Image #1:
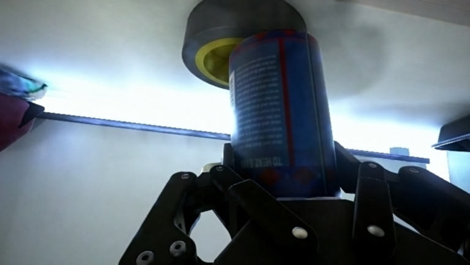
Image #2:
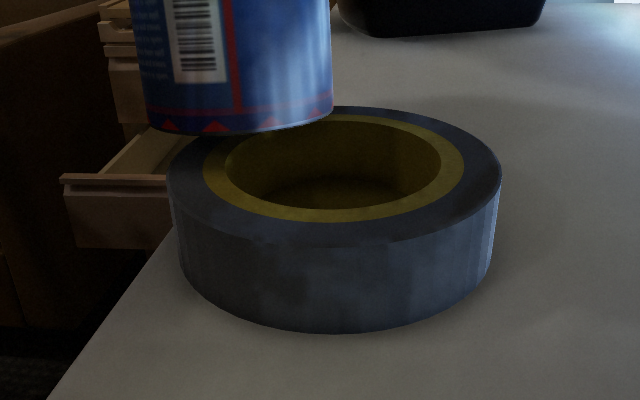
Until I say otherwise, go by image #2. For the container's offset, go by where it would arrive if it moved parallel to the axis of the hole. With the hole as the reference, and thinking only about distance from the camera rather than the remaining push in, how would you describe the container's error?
Further from the camera than the target
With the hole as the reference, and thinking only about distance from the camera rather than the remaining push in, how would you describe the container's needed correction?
Closer to the camera
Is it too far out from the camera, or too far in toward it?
Too far out from the camera, 27.5 mm.
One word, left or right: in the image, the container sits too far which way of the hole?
left
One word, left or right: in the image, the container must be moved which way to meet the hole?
right
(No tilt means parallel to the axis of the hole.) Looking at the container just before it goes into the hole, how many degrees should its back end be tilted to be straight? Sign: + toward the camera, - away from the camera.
+8°
